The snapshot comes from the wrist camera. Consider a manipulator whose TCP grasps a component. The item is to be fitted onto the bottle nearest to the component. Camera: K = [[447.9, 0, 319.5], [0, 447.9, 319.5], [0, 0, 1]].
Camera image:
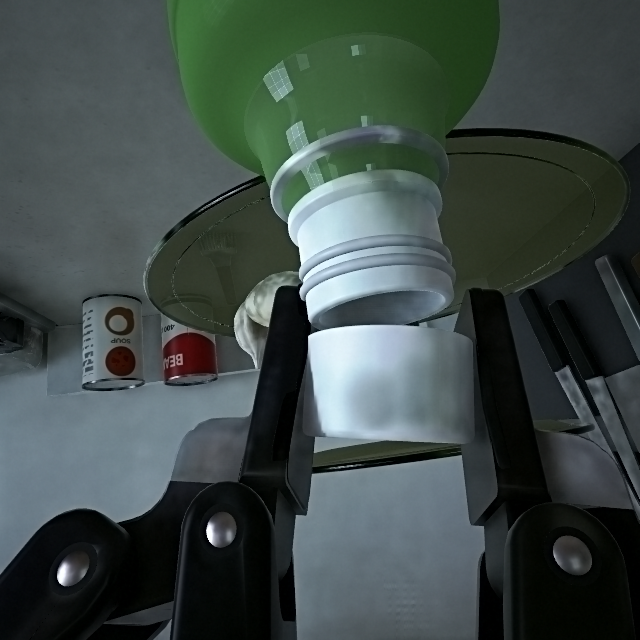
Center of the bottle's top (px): (381, 313)
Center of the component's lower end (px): (386, 343)
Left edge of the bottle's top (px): (309, 327)
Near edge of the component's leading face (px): (382, 324)
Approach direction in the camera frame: [-0.14, -0.95, 0.27]
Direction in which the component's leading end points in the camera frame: [0.05, -0.97, 0.25]
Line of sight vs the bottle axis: 75 degrees
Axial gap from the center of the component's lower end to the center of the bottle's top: 4.6 mm
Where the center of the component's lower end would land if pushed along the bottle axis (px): (382, 319)
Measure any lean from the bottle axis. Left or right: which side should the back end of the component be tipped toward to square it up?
Right
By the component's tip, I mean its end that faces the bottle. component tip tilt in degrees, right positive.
11
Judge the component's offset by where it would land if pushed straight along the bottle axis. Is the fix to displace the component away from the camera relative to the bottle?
No
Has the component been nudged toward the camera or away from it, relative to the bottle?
Away from it
